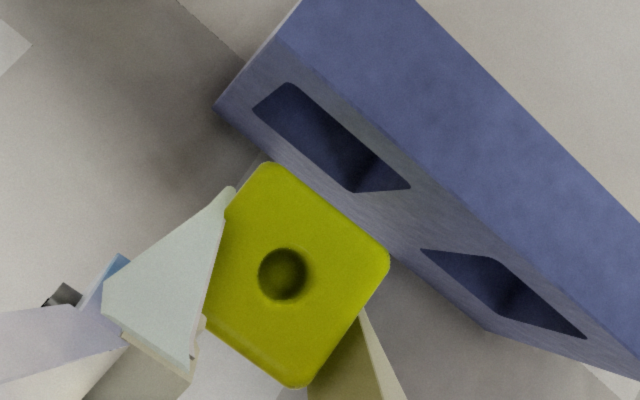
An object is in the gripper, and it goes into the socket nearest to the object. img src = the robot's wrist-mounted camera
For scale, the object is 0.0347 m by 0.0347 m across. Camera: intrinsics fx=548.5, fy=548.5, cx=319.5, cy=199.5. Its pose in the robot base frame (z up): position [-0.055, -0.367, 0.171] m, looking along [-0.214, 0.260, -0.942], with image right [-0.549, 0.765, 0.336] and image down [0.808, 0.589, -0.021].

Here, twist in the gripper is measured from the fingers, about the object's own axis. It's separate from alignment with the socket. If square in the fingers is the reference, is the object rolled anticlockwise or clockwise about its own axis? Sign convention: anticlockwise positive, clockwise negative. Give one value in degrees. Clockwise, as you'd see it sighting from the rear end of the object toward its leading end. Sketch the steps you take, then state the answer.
Across its leading end, its midline runs from [261, 165] to [374, 254]
Square in the fingers, that would run from [263, 164] to [370, 254]
So it's rolled about 8° anticlockwise
So: 8
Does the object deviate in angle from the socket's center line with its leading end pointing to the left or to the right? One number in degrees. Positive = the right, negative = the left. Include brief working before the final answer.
Leading end at [318, 210]
30 mm back along its center line: [239, 317]
If it were straight, that would be at [242, 319]
The difference has a component of 3.7 px to the left
At about 4.51 px/mm, that's 3.7 / 4.51 = 0.8 mm
Its rear end leans asin(0.8 / 30) = 2° that way, so its leading end points to the right
So: 2
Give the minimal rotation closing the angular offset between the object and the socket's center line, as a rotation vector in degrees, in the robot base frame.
[0, -2, 1]
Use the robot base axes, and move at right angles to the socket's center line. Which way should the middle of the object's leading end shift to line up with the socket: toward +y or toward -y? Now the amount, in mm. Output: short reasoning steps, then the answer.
Move to the right ≈ -7.8 mm, along [0.02, 0.97, 0.24]
Move further from the camera ≈ 0.6 mm, along [0.01, 0.24, -0.97]
y: -7.8 × 0.97 + 0.6 × 0.24 = -7.4 mm
So: 7.4 mm -y
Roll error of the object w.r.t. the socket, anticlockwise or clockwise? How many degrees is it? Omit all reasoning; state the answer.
8° anticlockwise
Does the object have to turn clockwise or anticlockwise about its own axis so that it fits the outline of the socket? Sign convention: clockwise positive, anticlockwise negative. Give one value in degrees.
8
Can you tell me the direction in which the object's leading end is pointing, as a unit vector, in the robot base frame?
[-1.00, 0.04, 0.03]
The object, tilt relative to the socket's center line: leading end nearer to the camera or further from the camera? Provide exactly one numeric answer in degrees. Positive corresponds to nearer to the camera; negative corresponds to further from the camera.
1
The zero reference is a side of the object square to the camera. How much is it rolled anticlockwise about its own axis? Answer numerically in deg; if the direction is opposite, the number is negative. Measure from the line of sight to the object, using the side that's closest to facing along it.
-8
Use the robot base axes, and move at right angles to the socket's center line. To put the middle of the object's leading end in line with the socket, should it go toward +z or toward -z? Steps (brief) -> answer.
Move to the right ≈ -7.8 mm, along [0.02, 0.97, 0.24]
Move further from the camera ≈ 0.6 mm, along [0.01, 0.24, -0.97]
z: -7.8 × 0.24 + 0.6 × -0.97 = -2.5 mm
So: -z
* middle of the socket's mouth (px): [324, 145]
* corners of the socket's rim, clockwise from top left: [249, 110], [289, 79], [415, 188], [350, 193]
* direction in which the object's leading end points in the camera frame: [0.59, -0.78, 0.19]
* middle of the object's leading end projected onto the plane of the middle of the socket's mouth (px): [351, 164]
